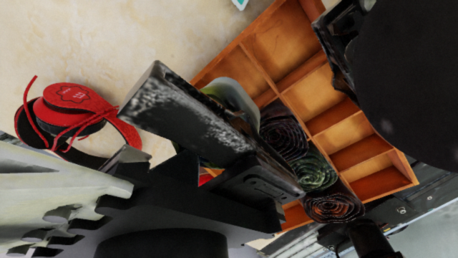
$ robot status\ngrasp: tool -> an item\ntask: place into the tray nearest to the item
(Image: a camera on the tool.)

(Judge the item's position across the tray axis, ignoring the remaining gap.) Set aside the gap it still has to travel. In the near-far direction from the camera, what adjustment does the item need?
Move it nearer the camera.
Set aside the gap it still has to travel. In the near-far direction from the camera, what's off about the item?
It's too far from the camera.
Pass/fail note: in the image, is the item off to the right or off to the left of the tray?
Off to the left
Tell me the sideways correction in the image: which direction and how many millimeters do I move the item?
Right, 5 mm
